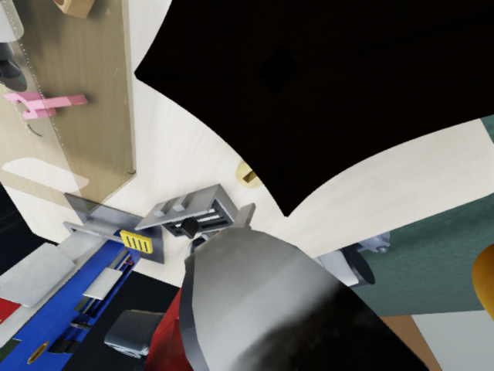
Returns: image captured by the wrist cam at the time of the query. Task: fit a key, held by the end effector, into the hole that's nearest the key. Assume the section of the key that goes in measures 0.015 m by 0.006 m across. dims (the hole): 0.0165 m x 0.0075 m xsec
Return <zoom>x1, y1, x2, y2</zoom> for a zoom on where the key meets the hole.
<zoom>210, 150, 310, 250</zoom>
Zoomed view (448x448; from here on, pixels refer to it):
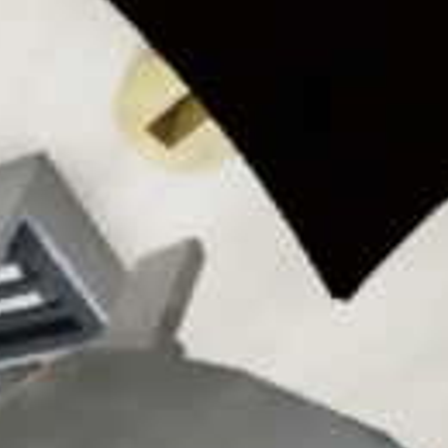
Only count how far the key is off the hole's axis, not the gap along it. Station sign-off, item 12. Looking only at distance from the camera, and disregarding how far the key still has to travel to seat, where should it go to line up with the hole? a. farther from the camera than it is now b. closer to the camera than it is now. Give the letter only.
a
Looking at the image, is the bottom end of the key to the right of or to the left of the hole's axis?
right
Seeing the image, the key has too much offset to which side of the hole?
The right
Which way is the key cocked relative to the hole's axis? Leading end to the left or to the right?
right
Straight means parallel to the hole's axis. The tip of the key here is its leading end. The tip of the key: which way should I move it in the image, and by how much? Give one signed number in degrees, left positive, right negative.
10°
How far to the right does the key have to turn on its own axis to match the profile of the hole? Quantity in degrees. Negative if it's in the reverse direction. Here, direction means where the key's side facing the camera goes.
-8
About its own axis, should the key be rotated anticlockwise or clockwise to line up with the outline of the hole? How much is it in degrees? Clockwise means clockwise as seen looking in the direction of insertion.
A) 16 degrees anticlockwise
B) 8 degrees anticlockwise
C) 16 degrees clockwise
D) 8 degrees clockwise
B
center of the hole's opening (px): (182, 117)
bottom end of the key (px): (176, 245)
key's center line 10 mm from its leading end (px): (156, 292)
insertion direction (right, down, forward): [0.14, -0.61, 0.78]
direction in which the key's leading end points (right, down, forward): [0.31, -0.59, 0.75]
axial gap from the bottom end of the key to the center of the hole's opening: 37.9 mm
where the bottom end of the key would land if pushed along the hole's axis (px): (199, 114)
